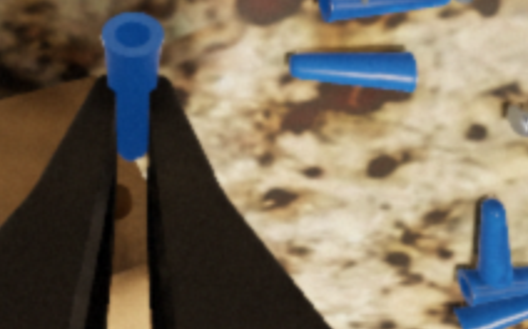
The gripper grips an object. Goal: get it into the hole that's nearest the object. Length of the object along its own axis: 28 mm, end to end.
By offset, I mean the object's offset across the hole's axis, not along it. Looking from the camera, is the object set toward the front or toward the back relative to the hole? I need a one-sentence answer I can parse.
It is set toward the front.
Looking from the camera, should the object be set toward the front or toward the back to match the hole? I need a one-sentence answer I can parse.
It should be set toward the back.
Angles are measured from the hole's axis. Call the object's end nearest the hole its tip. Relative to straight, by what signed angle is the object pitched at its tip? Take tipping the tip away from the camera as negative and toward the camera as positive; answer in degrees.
-5°
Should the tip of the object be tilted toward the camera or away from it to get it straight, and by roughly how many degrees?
Toward the camera, 5°
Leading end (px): (132, 150)
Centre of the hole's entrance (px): (111, 201)
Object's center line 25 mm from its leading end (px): (132, 47)
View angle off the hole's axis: 37°
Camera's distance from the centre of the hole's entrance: 14.2 cm
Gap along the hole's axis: 22.3 mm
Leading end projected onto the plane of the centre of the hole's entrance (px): (129, 233)
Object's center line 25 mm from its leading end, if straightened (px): (135, 37)
